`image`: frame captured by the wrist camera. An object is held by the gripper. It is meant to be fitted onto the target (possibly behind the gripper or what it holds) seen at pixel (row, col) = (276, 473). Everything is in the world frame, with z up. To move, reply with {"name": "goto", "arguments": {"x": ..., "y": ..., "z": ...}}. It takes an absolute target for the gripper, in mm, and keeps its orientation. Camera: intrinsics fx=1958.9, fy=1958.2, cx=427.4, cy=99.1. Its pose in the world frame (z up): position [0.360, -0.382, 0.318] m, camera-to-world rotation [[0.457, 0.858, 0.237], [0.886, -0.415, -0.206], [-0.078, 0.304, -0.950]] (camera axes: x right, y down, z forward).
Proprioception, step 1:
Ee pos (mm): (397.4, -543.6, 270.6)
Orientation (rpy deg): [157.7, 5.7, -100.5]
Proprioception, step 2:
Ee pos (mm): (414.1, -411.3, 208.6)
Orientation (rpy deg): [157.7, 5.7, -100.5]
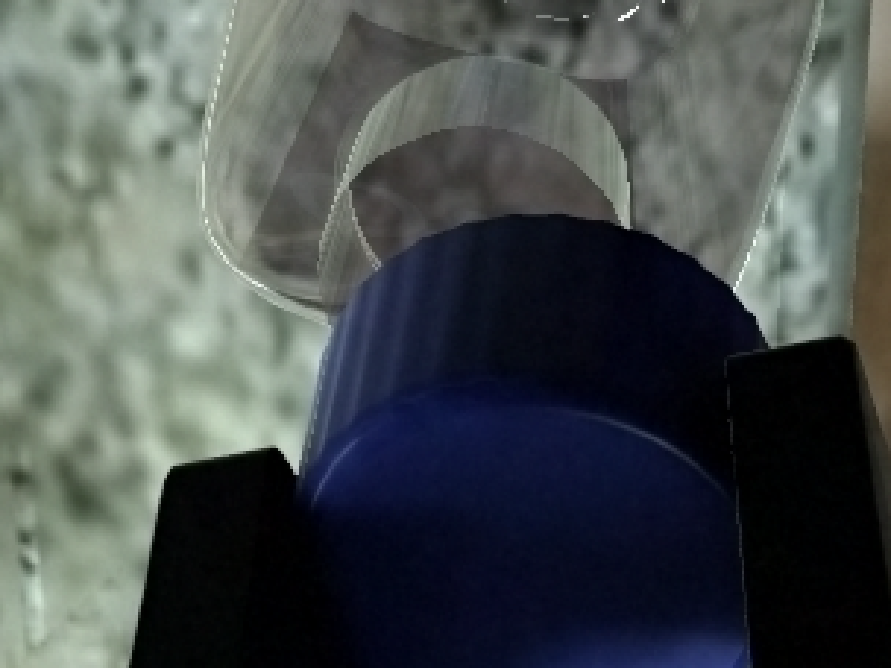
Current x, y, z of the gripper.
(414.1, -411.3, 208.6)
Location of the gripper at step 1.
(397.4, -543.6, 270.6)
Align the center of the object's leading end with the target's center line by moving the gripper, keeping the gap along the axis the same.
{"name": "goto", "arguments": {"x": 413.4, "y": -418.3, "z": 208.6}}
